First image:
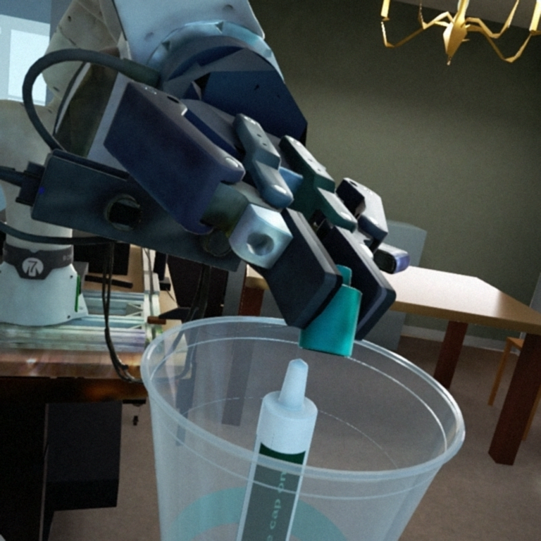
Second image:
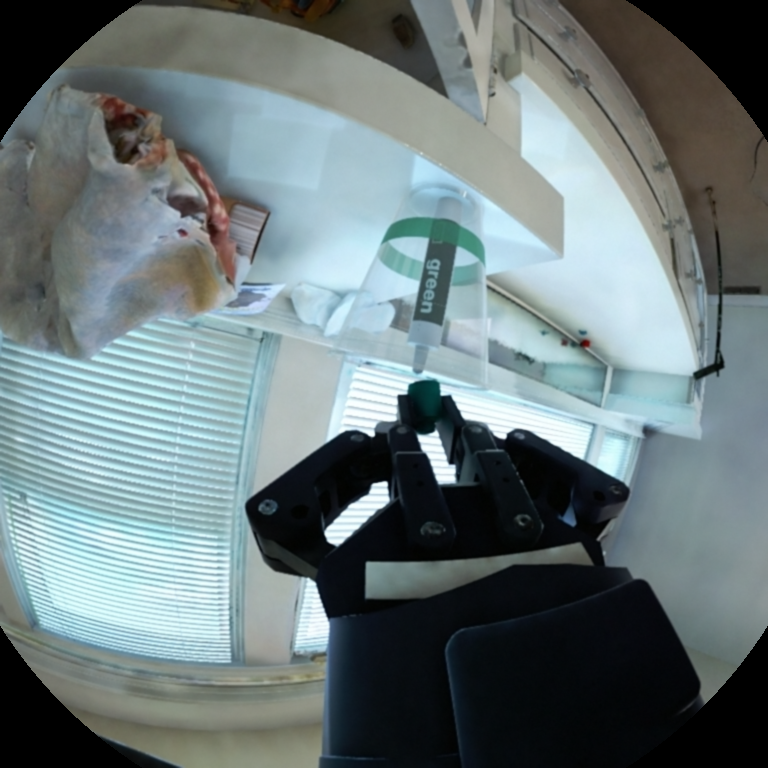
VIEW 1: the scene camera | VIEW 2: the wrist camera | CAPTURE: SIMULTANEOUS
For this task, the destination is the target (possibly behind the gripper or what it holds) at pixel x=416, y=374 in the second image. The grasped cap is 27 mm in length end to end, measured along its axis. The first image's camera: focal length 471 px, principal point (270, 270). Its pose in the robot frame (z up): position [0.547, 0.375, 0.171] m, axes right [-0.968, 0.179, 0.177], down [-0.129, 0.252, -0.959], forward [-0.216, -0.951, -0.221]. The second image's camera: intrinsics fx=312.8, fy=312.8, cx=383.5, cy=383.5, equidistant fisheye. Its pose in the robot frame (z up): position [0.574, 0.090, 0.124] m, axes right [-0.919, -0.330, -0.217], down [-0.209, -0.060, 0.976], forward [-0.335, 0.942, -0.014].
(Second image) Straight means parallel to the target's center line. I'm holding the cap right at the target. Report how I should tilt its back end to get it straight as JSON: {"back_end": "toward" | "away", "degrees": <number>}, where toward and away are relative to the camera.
{"back_end": "away", "degrees": 19}
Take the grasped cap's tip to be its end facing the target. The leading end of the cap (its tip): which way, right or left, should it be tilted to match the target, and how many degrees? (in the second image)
Right, 14°
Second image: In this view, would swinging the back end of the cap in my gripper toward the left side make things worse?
No
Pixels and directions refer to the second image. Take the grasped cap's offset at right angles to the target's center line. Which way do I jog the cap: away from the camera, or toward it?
toward
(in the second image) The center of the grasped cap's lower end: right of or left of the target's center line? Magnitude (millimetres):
right, 4.8 mm
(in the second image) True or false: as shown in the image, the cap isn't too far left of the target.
True
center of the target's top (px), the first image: (299, 360)
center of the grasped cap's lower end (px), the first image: (323, 352)
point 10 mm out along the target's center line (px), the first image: (305, 330)
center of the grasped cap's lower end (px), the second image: (423, 384)
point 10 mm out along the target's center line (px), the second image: (412, 392)
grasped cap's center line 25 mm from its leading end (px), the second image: (425, 429)
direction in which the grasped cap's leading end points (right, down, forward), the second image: [0.00, -0.94, 0.34]
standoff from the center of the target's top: 4.3 mm
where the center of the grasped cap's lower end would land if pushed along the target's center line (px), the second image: (425, 376)
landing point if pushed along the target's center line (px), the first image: (321, 365)
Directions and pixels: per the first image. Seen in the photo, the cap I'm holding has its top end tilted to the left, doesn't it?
Yes
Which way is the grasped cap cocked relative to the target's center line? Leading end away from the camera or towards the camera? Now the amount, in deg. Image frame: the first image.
towards, 23°
